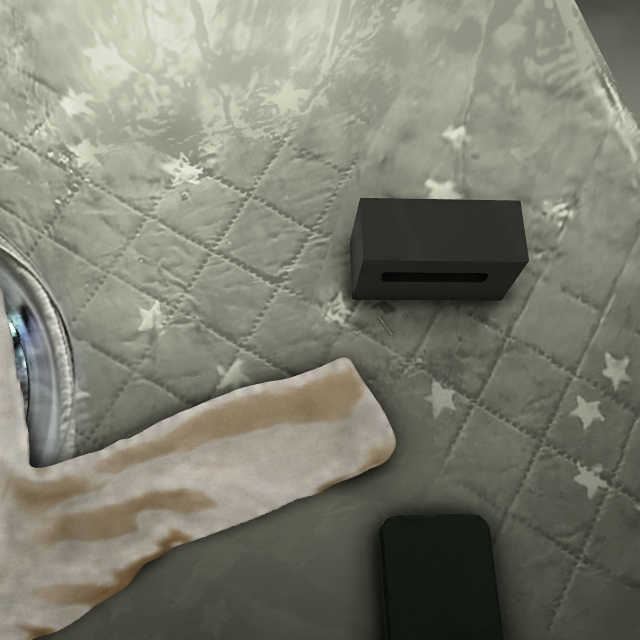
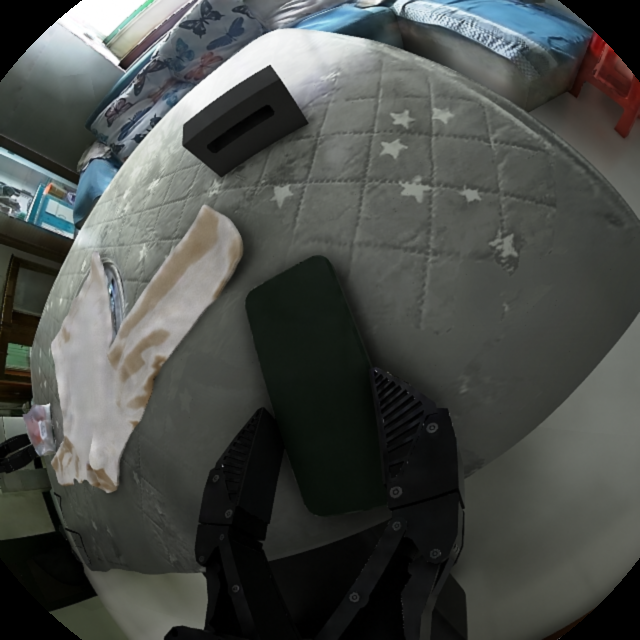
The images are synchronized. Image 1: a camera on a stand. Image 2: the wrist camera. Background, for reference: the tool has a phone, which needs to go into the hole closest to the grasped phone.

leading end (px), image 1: (432, 515)
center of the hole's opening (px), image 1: (434, 277)
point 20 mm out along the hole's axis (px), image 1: (436, 305)
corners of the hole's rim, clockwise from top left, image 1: (382, 272), (489, 273), (484, 282), (379, 281)
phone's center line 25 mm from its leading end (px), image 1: (436, 558)
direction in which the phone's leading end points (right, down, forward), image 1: [-0.04, -0.91, 0.41]
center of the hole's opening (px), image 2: (239, 129)
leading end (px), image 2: (283, 274)
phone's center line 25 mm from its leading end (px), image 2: (293, 306)
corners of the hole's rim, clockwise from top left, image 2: (205, 146), (268, 103), (276, 113), (214, 154)
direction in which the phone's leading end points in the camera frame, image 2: [-0.31, -0.90, 0.31]
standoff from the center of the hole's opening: 148.1 mm
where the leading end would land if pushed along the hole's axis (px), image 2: (247, 149)
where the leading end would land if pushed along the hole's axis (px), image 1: (414, 293)

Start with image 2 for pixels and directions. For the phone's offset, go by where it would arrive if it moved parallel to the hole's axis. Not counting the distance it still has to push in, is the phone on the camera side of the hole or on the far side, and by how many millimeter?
On the far side, 26.1 mm.

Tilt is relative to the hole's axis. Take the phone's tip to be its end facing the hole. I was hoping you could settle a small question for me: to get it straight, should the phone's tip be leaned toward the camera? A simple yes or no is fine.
Yes

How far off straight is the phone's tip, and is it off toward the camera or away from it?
2°, away from the camera
